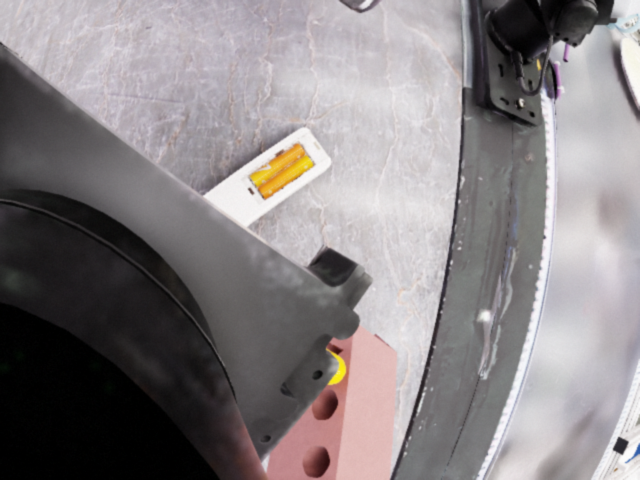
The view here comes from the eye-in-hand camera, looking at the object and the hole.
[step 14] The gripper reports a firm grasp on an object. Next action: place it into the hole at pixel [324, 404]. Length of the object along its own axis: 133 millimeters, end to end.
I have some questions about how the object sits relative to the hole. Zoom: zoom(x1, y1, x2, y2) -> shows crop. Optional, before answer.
zoom(270, 300, 410, 440)
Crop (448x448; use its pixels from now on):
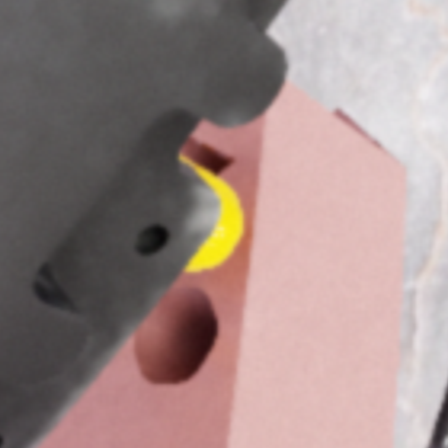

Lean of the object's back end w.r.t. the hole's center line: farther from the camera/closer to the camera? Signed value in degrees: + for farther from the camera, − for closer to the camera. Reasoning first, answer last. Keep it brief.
Leading end at (225, 240)
10 mm back along its center line: (180, 215)
If it were straight, that would be at (188, 220)
The difference has a component of 10.1 px farther from the camera
At about 4.34 px/mm, that's 10.1 / 4.34 = 2.3 mm
Its back end leans asin(2.3 / 10) = 13° that way, so its leading end points closer to the camera
=> +13

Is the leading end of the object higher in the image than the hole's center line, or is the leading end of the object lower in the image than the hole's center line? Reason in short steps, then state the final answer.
Leading end at (225, 240), hole at (174, 335)
Gap along the axis ≈ 1.6 mm
Pushed straight in, it lands at (231, 242)
Its miss has a component of 107.9 px up in the image
Scale that way ≈ 5.83 px/mm
Offset = 107.9 / 5.83 = 18.5 mm
=> Higher
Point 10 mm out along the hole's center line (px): (134, 319)
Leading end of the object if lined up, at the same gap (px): (168, 332)
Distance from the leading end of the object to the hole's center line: 18.6 mm
